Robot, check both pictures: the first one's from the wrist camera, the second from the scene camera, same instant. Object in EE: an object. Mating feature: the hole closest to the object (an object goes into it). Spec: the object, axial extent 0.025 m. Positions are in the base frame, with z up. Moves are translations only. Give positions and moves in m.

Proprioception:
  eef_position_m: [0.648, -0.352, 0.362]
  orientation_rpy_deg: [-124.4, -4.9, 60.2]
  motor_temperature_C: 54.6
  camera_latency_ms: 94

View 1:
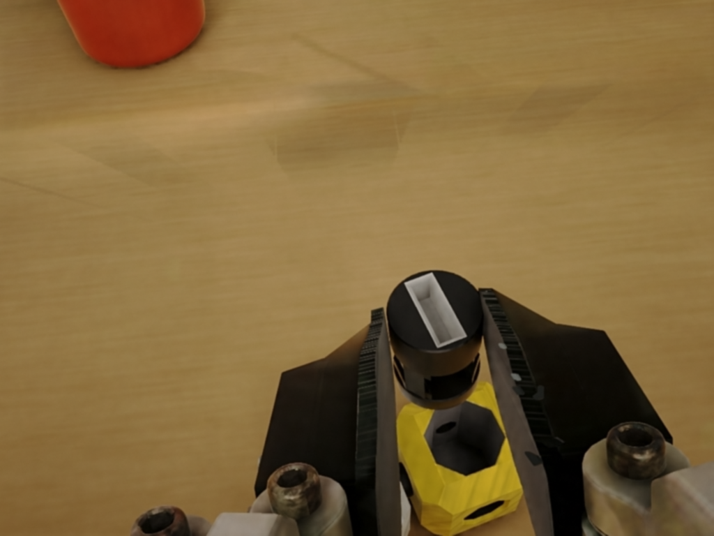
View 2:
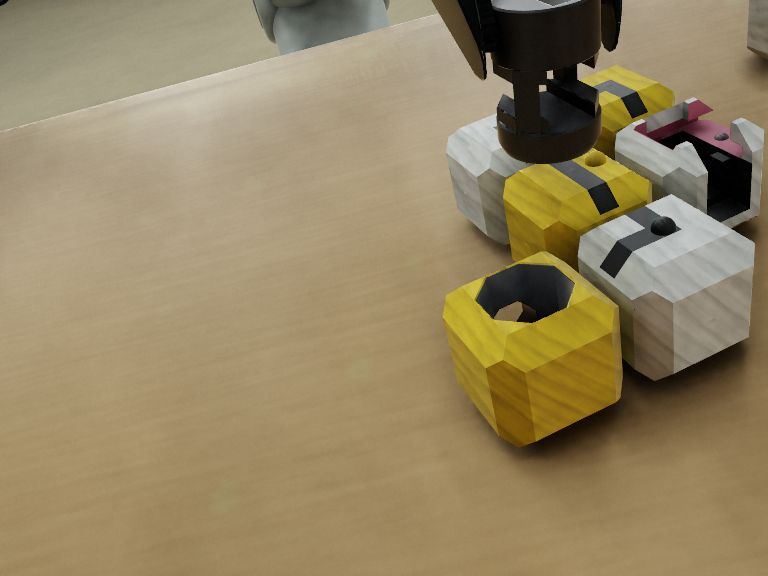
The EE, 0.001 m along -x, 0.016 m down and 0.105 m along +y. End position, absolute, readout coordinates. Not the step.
[0.647, -0.247, 0.346]
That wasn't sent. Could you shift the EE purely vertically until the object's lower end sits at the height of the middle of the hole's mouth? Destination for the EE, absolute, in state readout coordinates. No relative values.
[0.648, -0.352, 0.332]
